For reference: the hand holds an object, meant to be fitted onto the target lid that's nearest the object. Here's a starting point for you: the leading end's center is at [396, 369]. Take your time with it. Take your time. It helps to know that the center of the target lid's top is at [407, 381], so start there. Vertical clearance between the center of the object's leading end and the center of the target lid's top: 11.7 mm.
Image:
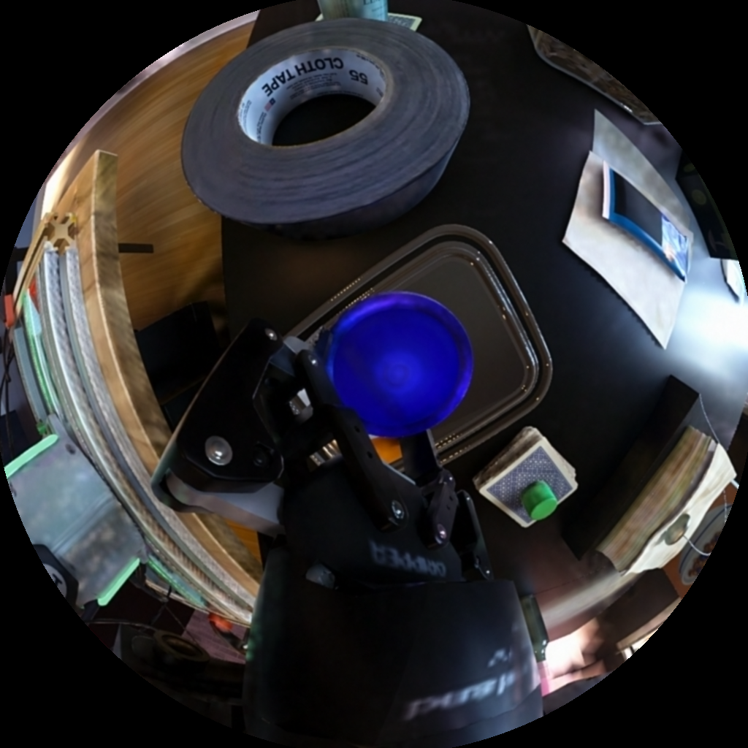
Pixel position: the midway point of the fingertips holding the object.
[369, 382]
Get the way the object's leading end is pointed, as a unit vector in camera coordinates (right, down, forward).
[-0.06, -0.42, 0.91]
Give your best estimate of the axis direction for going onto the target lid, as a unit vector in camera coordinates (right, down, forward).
[0.06, -0.32, 0.95]
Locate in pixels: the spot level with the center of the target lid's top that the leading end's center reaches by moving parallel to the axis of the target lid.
[396, 363]
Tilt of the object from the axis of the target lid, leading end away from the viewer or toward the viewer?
Toward
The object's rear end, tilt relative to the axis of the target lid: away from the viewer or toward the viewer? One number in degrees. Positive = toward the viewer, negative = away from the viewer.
-7
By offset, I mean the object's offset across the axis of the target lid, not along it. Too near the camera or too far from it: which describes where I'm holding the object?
Too near the camera.
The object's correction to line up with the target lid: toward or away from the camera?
Away
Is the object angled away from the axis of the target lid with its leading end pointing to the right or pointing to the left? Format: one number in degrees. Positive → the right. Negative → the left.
-6
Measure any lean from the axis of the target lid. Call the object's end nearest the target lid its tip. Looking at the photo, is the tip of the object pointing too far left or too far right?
It's pointing too far left.
